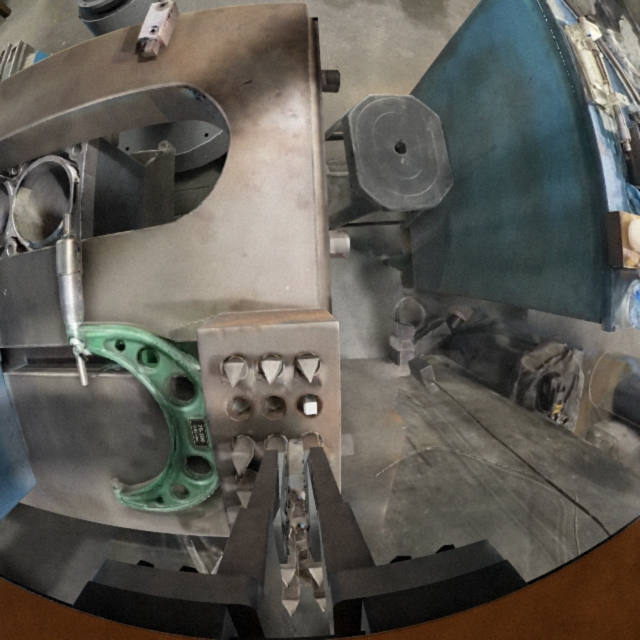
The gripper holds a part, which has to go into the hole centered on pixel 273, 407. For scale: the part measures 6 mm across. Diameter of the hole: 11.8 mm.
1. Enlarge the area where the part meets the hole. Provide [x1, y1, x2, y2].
[220, 360, 380, 520]
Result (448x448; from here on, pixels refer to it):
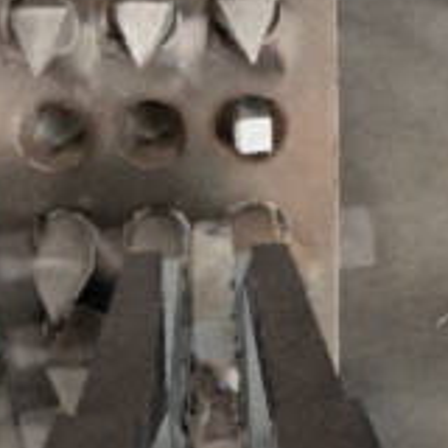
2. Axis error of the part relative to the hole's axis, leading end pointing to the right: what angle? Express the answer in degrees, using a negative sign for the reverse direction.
+1
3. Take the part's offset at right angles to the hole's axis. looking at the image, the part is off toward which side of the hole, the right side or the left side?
the right side
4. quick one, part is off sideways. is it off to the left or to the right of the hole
to the right
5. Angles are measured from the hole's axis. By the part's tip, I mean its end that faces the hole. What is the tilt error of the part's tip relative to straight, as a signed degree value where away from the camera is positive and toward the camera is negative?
+4°
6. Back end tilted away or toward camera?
toward
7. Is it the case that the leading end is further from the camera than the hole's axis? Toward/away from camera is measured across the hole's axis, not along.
yes
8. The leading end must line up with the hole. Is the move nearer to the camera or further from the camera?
nearer
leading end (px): (210, 239)
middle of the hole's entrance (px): (150, 133)
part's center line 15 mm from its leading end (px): (211, 289)
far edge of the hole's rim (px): (149, 165)
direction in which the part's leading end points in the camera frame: [-0.08, -0.08, 0.99]
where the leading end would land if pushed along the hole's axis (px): (206, 155)
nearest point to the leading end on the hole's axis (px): (141, 215)
